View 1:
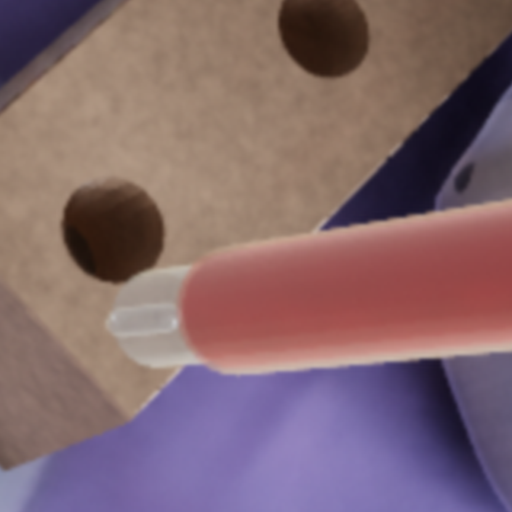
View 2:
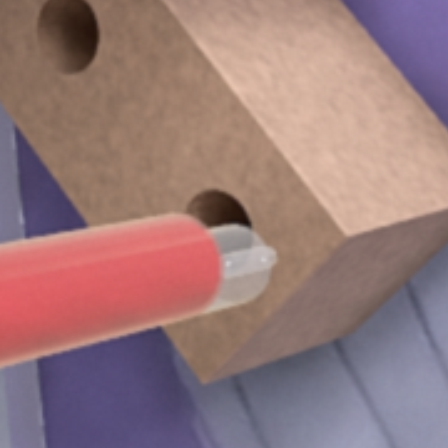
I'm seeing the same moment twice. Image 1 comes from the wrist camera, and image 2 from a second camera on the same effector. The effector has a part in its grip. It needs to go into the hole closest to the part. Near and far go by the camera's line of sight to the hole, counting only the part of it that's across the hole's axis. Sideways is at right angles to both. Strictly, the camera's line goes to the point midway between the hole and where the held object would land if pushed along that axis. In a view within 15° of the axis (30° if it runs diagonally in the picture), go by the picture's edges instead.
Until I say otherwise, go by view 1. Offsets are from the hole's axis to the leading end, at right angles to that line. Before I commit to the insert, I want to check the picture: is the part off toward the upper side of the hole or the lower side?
It's off toward the lower side in the picture.

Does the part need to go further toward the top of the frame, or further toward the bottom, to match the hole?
Further toward the top

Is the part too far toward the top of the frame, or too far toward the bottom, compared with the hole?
Too far toward the bottom

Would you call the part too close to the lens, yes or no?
Yes

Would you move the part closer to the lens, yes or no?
No

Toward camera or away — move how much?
5.3 mm away from the camera.

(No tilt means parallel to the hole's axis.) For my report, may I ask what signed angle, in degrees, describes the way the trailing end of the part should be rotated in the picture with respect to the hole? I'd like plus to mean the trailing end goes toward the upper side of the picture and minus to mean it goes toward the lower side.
+8°
